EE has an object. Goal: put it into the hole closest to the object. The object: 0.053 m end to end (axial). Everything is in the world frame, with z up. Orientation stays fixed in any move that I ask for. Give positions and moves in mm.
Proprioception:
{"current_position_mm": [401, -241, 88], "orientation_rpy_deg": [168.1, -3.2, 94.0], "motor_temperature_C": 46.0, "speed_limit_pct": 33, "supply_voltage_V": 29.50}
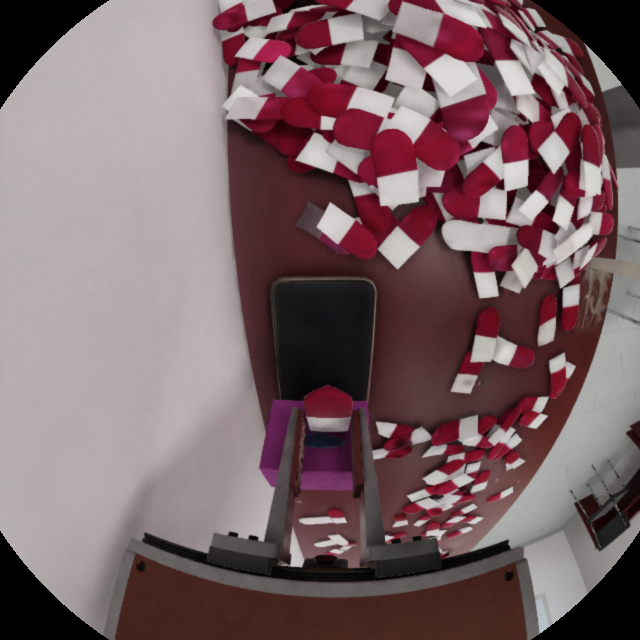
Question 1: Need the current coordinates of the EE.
[401, -241, 88]
